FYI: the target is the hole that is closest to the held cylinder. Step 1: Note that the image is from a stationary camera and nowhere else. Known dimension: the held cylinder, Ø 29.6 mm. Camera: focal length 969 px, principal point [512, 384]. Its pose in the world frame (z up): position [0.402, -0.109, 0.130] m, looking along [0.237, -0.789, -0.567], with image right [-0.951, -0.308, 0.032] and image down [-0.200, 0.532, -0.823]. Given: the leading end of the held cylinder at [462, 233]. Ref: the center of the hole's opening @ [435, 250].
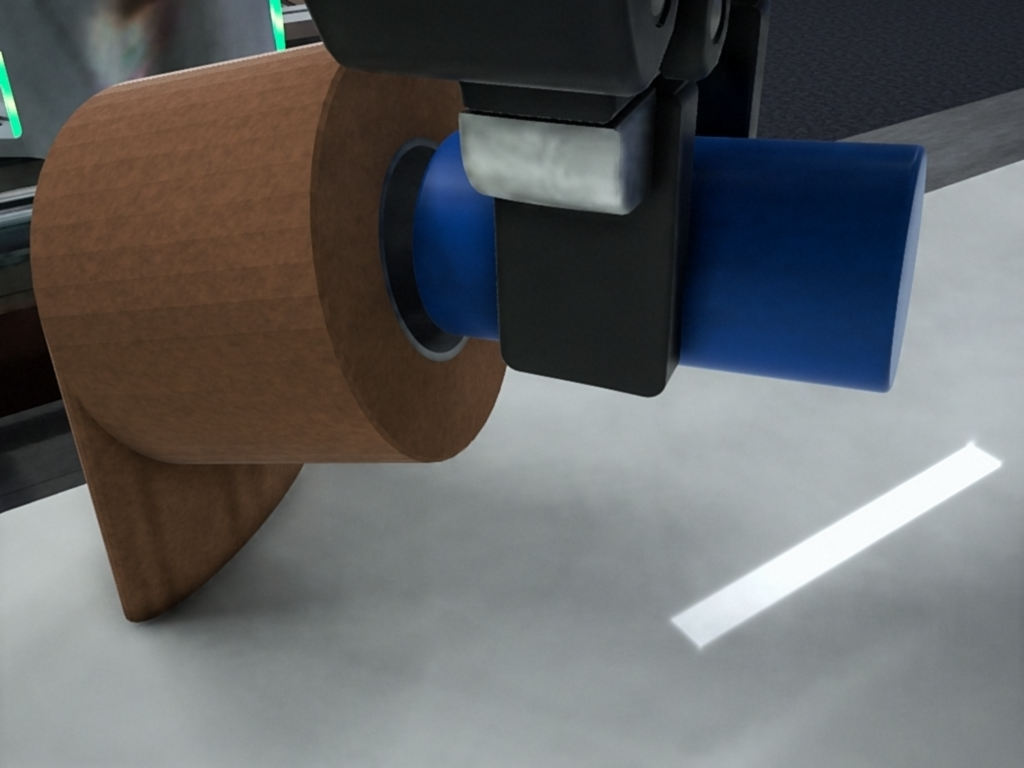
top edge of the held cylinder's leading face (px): [467, 127]
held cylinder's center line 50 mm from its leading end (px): [818, 264]
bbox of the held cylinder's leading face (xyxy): [410, 128, 507, 334]
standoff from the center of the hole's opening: 5.4 mm
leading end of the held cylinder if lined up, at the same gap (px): [468, 247]
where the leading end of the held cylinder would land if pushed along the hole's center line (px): [429, 236]

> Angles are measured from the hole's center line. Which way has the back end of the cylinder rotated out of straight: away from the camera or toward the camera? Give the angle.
Toward the camera, 3°

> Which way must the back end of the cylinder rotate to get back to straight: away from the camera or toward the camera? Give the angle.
Away from the camera, 3°

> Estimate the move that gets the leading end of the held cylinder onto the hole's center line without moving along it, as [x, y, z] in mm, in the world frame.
[-0.7, -0.6, -2.4]

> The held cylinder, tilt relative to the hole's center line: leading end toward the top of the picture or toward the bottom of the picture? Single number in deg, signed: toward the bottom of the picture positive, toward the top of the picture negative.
-10

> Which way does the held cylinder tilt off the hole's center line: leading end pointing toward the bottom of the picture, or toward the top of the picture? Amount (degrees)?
up, 10°

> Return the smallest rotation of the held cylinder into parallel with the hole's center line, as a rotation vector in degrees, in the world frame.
[2, 8, 6]

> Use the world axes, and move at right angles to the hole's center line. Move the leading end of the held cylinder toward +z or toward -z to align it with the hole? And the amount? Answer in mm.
-z, 2.4 mm

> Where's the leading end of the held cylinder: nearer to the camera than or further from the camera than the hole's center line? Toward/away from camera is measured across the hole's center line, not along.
nearer

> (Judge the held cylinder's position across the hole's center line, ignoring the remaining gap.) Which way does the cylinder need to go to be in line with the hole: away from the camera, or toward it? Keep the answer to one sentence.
It needs to go away from the camera.
